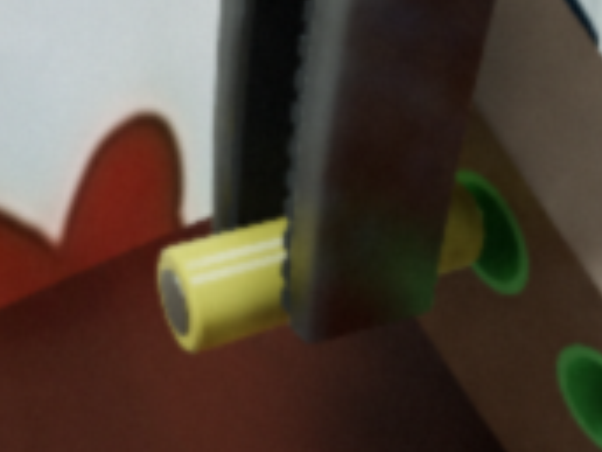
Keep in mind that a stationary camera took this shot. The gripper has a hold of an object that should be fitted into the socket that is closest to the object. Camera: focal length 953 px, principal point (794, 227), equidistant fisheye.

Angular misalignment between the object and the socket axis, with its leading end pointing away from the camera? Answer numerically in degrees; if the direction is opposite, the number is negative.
9
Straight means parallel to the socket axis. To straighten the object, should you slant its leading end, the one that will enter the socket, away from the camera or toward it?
toward
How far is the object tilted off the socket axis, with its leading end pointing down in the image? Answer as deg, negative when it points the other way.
9
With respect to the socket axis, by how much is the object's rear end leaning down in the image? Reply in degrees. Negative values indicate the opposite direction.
-9
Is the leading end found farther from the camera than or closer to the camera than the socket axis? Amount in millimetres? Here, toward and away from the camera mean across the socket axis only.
Farther, 0.8 mm
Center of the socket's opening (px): (485, 233)
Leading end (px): (465, 219)
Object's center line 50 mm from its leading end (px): (174, 302)
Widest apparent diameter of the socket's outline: 109 px
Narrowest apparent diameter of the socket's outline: 51 px
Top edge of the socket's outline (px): (461, 183)
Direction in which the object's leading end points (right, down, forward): [0.55, -0.22, 0.81]
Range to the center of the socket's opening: 15.3 cm
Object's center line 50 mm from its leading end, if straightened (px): (187, 367)
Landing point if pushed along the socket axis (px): (473, 215)
